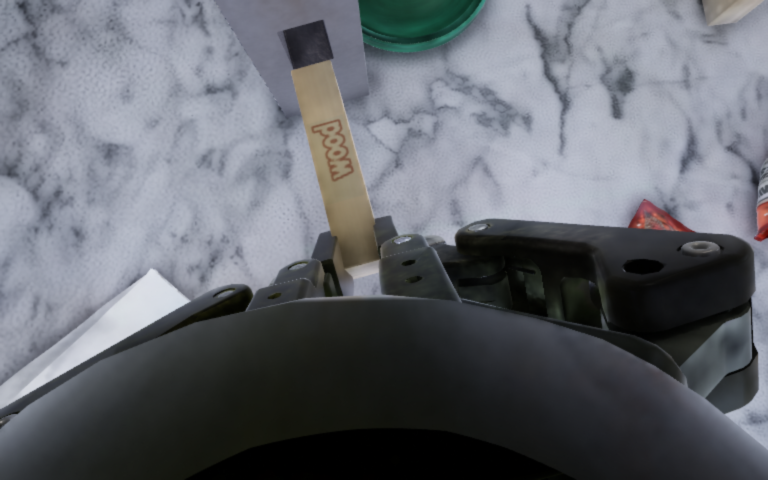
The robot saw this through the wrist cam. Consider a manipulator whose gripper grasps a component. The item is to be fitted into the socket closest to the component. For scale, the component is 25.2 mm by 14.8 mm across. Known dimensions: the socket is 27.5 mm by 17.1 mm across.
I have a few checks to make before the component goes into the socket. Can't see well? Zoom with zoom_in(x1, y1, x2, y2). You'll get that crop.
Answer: zoom_in(80, 0, 520, 440)
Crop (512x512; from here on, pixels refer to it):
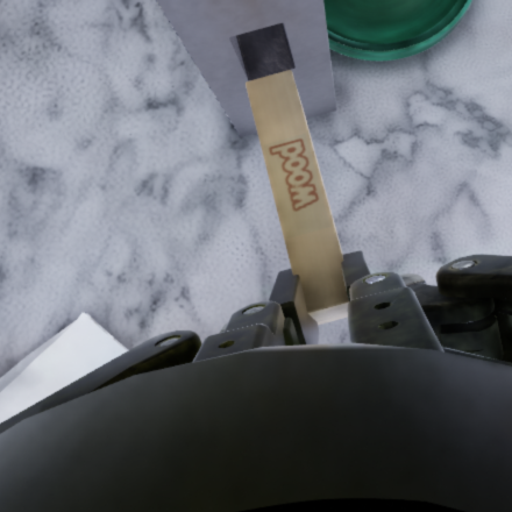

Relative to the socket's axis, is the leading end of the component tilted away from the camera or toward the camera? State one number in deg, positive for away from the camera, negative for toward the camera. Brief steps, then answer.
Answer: Leading end at (276, 97)
50 mm back along its center line: (313, 238)
If it were straight, that would be at (316, 242)
The difference has a component of 3.6 px toward the camera
At about 0.64 px/mm, that's 3.6 / 0.64 = 5.6 mm
Its rear end leans asin(5.6 / 50) = 6° that way, so its leading end points away from the camera
Answer: +6

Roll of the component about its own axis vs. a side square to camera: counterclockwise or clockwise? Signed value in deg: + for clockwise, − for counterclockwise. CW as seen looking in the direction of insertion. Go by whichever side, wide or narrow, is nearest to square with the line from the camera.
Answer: -3

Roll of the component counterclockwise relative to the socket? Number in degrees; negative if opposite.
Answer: +1

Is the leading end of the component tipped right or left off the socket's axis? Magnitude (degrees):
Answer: right, 1°

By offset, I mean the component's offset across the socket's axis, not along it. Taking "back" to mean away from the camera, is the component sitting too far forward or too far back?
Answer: too far back

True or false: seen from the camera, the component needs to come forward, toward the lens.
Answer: True
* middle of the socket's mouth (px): (264, 53)
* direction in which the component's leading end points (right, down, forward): [-0.26, -0.94, 0.22]
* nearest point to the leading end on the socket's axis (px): (275, 93)
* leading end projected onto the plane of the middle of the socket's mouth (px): (265, 58)
